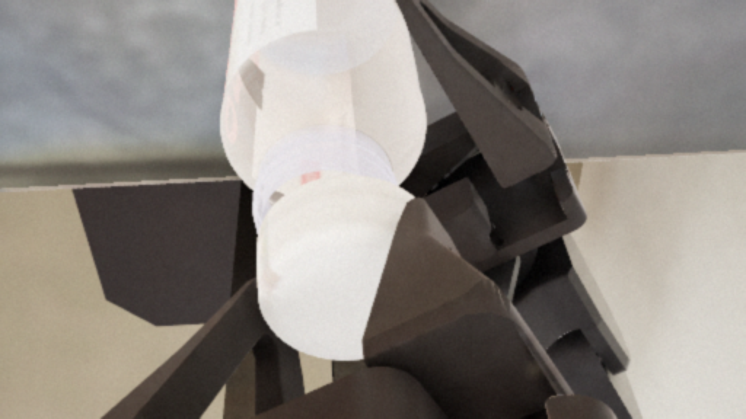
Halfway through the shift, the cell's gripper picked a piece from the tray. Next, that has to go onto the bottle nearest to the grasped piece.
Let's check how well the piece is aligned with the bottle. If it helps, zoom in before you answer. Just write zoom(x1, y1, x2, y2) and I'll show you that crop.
zoom(130, 0, 490, 360)
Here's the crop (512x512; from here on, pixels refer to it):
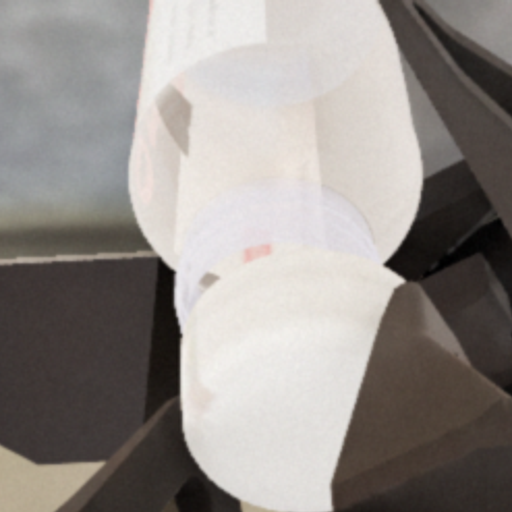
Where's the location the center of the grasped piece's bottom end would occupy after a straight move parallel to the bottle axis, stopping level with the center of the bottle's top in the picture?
[307, 318]
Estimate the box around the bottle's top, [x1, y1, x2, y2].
[180, 238, 382, 392]
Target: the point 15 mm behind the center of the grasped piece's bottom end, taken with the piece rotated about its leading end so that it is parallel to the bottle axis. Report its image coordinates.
[313, 409]
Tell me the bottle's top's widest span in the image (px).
204
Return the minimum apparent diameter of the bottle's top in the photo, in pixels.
154
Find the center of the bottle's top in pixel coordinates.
[281, 319]
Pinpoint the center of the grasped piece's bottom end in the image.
[308, 346]
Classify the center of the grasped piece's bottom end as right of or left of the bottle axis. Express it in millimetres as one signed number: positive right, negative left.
4.4
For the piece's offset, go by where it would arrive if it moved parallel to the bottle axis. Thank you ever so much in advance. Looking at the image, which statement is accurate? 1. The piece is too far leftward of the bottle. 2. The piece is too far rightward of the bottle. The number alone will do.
2
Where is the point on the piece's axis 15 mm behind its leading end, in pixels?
[312, 409]
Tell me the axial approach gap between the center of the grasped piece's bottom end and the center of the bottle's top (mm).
7.3
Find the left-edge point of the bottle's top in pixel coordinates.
[178, 325]
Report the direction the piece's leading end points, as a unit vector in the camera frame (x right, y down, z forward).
[-0.06, -0.62, 0.78]
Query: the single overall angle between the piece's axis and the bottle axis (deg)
0.7
